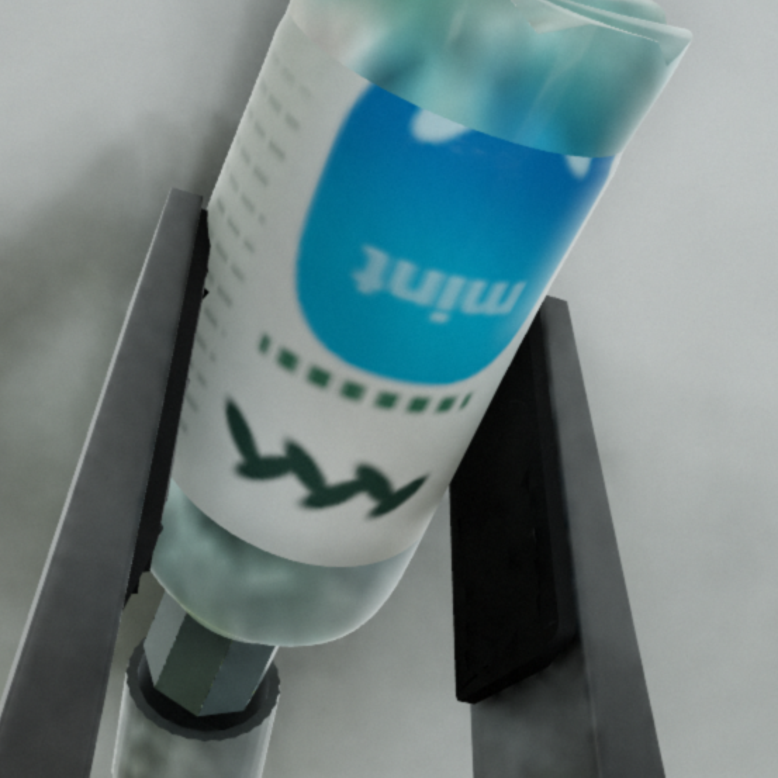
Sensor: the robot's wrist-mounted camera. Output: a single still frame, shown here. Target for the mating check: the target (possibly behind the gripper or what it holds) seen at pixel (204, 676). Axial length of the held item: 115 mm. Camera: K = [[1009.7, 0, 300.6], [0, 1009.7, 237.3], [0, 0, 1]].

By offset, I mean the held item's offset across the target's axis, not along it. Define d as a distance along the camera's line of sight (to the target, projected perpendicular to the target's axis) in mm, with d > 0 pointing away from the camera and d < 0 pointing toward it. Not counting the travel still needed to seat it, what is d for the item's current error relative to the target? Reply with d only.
-1.9
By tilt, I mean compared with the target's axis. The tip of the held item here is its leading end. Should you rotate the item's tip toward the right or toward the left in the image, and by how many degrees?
Toward the right, 9.3°
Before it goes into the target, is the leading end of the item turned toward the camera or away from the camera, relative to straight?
away
